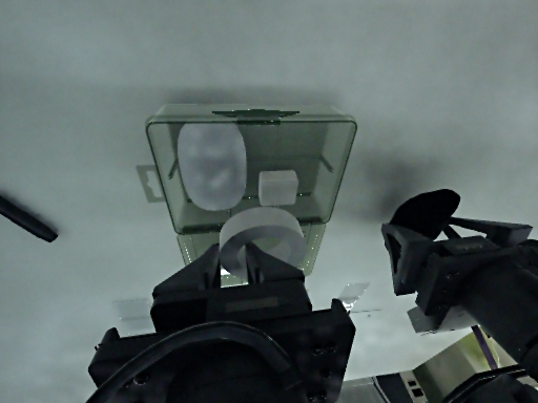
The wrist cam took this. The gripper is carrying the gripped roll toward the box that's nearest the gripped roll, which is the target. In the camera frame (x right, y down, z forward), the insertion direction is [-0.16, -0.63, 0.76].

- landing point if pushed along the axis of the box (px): [255, 207]
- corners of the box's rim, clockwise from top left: [145, 123], [357, 121], [328, 222], [176, 234]

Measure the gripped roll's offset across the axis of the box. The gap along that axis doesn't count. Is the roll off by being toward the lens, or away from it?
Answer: Away from the lens, 25.9 mm.

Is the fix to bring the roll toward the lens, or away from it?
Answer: Toward the lens, 25.9 mm.
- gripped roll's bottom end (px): [260, 236]

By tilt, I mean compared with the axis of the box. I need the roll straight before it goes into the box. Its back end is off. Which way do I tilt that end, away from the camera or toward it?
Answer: Away from the camera.

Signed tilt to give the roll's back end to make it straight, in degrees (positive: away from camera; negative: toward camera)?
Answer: +3°
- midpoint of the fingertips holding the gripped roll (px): [232, 248]
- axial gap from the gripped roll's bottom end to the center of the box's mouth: 37.6 mm
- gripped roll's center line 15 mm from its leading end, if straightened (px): [263, 250]
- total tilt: 3 degrees
